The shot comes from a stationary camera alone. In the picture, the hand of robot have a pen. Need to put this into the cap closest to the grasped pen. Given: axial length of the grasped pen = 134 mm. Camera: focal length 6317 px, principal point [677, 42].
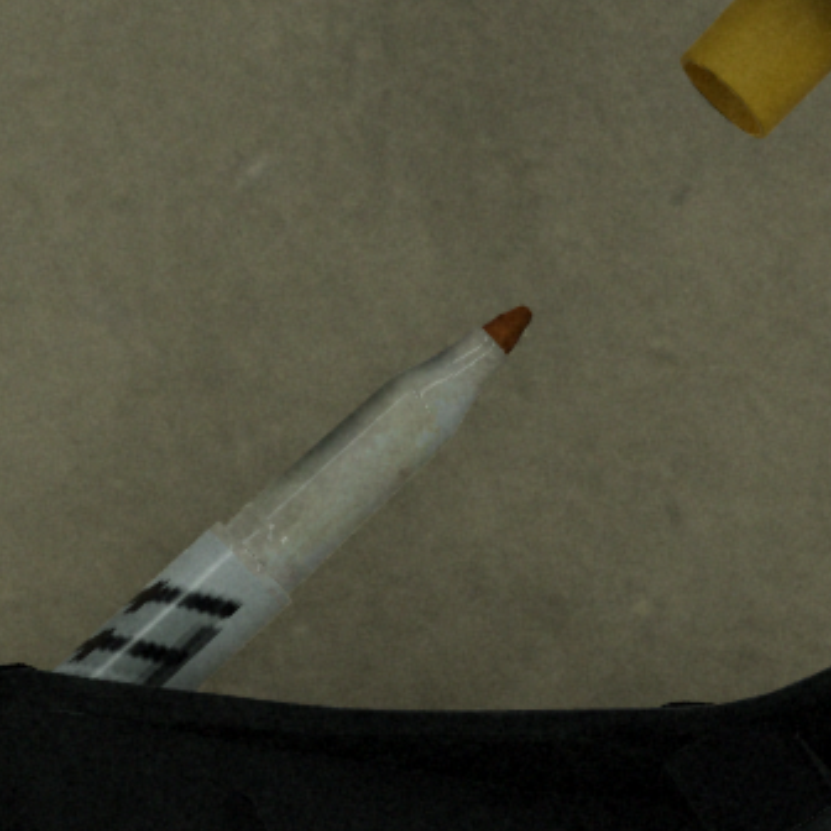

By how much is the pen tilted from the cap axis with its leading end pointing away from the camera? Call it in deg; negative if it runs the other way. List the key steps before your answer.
If it were straight, the pen would be seen about 80° from end-on
It's seen about 84° from end-on
Its rear end leans 84 - 80 = 4° away from the camera, so its leading end points toward the camera
=> -4

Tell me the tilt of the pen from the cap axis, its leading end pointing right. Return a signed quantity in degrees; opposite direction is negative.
4

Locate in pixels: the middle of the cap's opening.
[722, 98]

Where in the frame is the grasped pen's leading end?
[529, 309]

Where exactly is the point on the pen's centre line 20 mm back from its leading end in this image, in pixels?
[367, 458]

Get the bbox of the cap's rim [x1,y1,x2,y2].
[685, 62, 759, 134]

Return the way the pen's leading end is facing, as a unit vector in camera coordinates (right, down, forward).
[0.73, -0.67, 0.16]

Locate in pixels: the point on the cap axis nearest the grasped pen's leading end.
[521, 307]

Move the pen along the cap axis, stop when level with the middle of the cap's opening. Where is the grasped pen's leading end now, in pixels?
[731, 98]
